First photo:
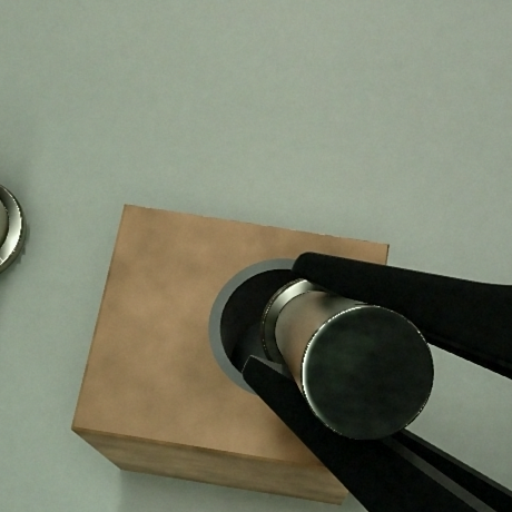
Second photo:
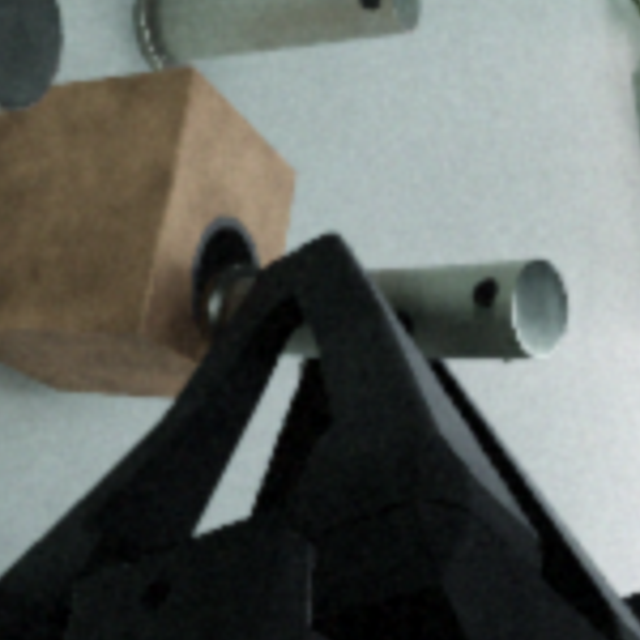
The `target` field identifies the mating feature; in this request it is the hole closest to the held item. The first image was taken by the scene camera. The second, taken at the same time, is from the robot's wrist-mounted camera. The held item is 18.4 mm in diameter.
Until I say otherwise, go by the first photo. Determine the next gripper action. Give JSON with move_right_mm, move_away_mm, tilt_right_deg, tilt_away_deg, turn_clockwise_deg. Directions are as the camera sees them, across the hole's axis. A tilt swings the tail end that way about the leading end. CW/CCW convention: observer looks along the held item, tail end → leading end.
{"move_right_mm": -5.5, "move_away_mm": 1.5, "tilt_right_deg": -4, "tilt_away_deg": 21, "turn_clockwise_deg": 0}

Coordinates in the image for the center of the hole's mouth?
(282, 327)

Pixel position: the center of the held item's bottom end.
(314, 330)

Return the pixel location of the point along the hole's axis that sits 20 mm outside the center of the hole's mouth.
(281, 288)

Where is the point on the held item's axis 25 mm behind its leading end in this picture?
(329, 342)

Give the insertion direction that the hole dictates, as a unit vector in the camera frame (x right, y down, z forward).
[-0.02, 0.30, 0.95]

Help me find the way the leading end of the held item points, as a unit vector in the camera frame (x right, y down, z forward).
[-0.07, -0.06, 1.00]

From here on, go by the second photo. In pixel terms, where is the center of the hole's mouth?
(228, 287)

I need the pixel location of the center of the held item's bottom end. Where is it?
(238, 315)

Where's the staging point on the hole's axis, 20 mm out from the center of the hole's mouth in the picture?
(331, 285)

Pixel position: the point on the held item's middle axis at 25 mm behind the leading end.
(341, 314)

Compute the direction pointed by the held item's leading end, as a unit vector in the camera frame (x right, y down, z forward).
[-0.61, 0.15, 0.78]

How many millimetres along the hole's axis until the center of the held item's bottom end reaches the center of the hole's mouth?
3.5 mm

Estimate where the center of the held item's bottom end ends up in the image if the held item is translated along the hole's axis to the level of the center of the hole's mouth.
(220, 315)

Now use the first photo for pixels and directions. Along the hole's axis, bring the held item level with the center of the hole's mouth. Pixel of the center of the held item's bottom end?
(313, 336)

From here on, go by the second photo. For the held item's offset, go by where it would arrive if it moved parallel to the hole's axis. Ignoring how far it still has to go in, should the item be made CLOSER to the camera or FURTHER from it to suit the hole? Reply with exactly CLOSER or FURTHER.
FURTHER

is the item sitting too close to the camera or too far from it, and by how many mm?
too close to the camera, 2.7 mm
